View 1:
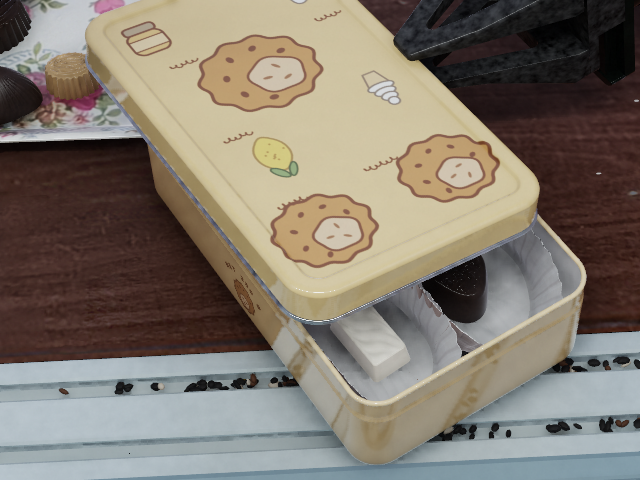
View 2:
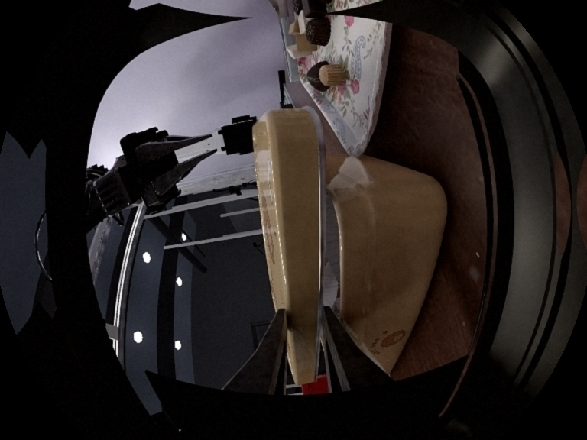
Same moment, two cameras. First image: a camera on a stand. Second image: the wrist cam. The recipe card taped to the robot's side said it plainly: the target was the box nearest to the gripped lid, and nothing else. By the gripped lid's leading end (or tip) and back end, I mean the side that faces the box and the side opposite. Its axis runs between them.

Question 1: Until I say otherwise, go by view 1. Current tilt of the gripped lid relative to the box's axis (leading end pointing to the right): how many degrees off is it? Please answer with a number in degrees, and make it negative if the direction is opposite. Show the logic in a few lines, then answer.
Leading end at (301, 132)
10 mm back along its center line: (302, 114)
If it were straight, that would be at (300, 117)
The difference has a component of 1.4 px to the right
At about 2.38 px/mm, that's 1.4 / 2.38 = 0.6 mm
Its back end leans asin(0.6 / 10) = 3° that way, so its leading end points to the left
=> -3
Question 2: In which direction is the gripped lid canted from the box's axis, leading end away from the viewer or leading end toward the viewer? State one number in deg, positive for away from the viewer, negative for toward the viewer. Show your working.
Leading end at (301, 132)
10 mm back along its center line: (302, 114)
If it were straight, that would be at (300, 117)
The difference has a component of 2.5 px away from the viewer
At about 1.82 px/mm, that's 2.5 / 1.82 = 1.4 mm
Its back end leans asin(1.4 / 10) = 8° that way, so its leading end points toward the viewer
=> -8
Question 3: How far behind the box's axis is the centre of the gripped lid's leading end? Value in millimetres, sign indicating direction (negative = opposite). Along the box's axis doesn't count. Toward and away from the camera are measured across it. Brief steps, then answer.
View 1: leading end at (301, 132), box at (355, 190)
View 2: leading end at (293, 260), box at (319, 292)
Let g be the gap along the axis, d the offset away from view 1's camera, and s the offset to the right in view 1
s ≈ -22.1 mm
In view 1 it looks 25.1 mm out along the axis: 0.61 g + 0.79 d + 0.02 s = 25.1
In view 2 it looks 13.4 mm out along the axis: 0.99 g - 0.11 d - 0.03 s = 13.4
Solving: g = 15.2 mm, d = 20.6 mm
=> 20.6
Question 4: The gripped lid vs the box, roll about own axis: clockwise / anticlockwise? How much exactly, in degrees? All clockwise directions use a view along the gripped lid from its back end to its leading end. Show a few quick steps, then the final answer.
Across its leading end, its midline runs from (177, 182) to (417, 85)
Matched to the box, that would run from (178, 183) to (417, 85)
So it's rolled about 0°
=> 0 deg
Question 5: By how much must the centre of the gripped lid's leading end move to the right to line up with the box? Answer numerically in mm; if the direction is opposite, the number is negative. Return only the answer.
22.1
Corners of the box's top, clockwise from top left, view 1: (130, 107), (346, 2), (601, 281), (366, 418)
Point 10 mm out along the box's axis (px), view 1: (355, 176)
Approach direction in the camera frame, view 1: [0.03, 0.58, 0.81]
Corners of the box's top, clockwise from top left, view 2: (294, 157), (339, 200), (335, 396), (314, 313)
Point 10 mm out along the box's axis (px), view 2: (306, 294)
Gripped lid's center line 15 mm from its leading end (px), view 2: (273, 263)
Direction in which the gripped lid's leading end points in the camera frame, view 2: [0.97, -0.14, 0.19]
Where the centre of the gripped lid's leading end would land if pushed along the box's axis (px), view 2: (314, 256)
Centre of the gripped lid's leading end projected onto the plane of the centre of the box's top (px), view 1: (302, 154)
